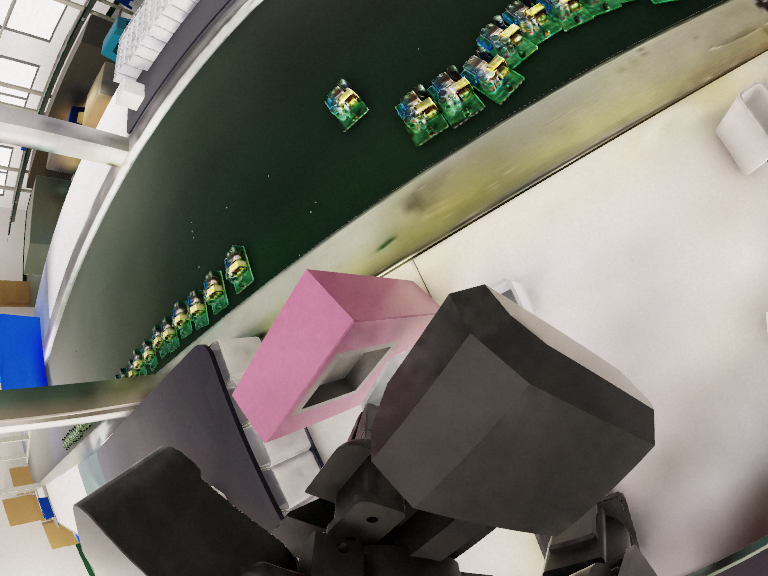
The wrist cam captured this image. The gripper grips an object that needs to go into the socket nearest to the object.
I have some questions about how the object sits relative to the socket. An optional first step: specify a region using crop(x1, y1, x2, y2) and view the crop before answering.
crop(230, 240, 480, 490)
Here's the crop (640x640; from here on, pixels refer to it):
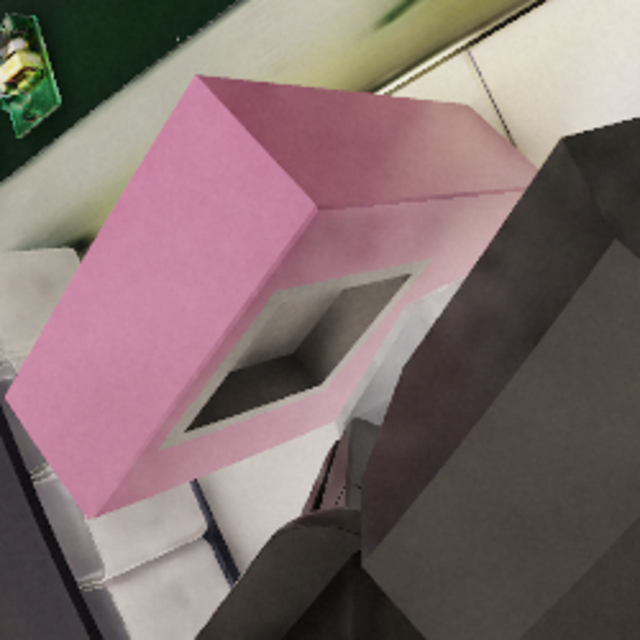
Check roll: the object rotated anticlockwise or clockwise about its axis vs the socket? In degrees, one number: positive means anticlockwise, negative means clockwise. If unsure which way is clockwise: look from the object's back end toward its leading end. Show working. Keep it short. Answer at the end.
Across its leading end, its midline runs from (401,385) to (476,266)
Matched to the socket, that would run from (393,389) to (483,263)
So it's rolled about 10° anticlockwise
Final answer: 10
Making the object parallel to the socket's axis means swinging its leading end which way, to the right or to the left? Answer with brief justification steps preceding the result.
Leading end at (437,328)
10 mm back along its center line: (473,360)
If it were straight, that would be at (471,363)
The difference has a component of 3.5 px to the right
At about 4.98 px/mm, that's 3.5 / 4.98 = 0.7 mm
Its back end leans asin(0.7 / 10) = 4° that way, so its leading end points to the left
Final answer: right
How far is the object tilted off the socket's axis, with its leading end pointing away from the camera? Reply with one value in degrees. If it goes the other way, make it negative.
2
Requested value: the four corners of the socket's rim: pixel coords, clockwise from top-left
(281,302), (413,272), (321,385), (182,433)
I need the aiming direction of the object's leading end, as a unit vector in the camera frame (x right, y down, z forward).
[-0.71, -0.58, 0.41]
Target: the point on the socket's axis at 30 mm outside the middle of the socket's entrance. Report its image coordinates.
(402,458)
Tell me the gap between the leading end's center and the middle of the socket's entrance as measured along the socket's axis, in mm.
14.8
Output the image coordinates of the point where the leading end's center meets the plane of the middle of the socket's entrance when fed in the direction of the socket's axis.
(389,278)
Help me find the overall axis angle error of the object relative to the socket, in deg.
5
